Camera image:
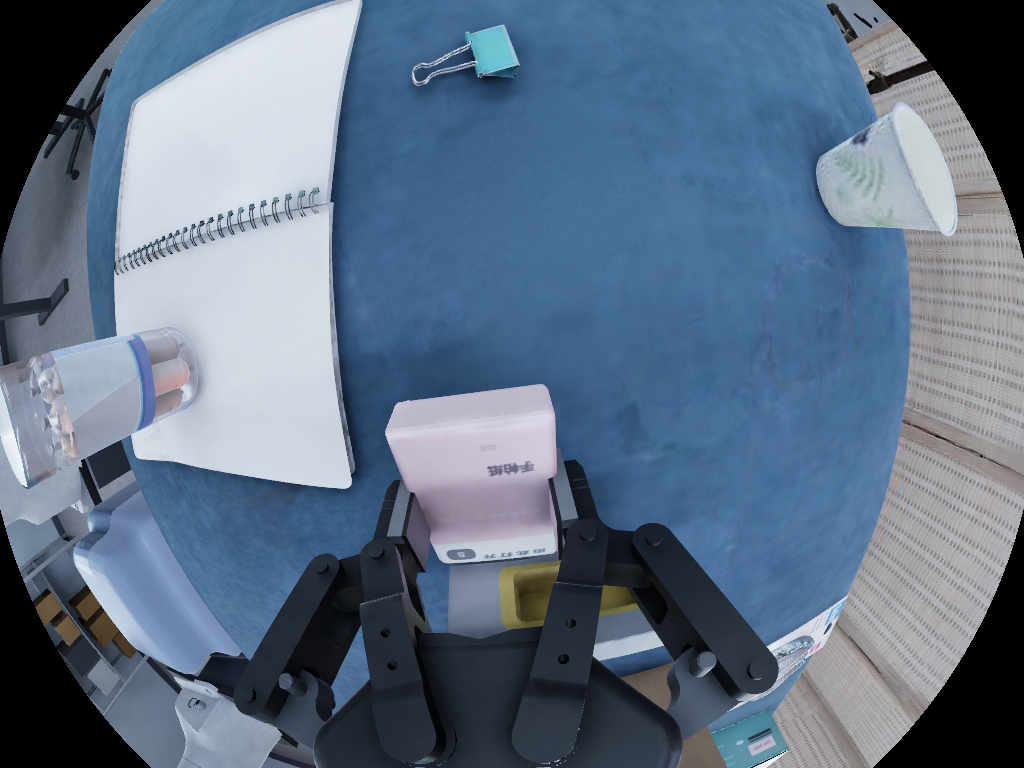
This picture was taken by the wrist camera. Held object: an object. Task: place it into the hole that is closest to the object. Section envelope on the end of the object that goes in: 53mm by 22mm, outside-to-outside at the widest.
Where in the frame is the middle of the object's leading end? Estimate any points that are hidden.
(498, 542)
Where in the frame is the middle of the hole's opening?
(581, 587)
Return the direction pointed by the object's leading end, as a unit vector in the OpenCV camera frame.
[0.12, 0.86, 0.49]
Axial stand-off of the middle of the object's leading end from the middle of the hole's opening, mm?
1.2 mm
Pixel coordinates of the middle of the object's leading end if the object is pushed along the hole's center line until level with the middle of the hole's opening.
(499, 544)
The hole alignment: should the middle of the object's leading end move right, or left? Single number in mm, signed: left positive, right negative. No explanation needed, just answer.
-32.7
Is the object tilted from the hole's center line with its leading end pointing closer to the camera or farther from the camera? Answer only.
closer
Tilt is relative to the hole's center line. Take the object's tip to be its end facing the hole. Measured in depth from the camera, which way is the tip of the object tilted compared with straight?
Toward the camera
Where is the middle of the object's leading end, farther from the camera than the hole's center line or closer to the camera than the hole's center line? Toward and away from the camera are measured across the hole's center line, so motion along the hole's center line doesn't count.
farther
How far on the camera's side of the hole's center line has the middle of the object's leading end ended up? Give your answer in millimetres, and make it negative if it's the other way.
-26.9
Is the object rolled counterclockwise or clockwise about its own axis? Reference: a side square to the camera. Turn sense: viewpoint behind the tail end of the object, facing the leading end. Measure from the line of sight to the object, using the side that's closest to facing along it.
clockwise
